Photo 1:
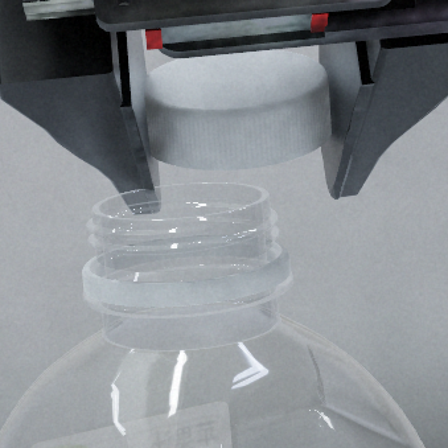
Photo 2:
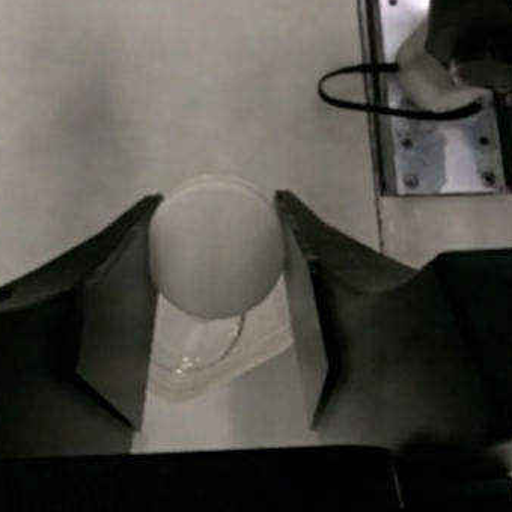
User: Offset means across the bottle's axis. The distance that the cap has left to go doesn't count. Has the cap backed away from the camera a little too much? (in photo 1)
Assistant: Yes
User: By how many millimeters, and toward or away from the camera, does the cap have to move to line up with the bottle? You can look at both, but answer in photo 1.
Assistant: 22.7 mm toward the camera.
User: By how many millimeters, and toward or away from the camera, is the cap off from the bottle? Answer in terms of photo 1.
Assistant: 22.7 mm away from the camera.
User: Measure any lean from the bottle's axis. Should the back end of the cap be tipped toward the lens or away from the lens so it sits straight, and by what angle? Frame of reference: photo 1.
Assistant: Away from the lens, 11°
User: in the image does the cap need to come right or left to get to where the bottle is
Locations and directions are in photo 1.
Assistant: left
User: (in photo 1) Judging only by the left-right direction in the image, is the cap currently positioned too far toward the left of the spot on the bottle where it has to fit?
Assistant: No
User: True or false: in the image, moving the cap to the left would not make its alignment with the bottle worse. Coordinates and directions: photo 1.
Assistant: True
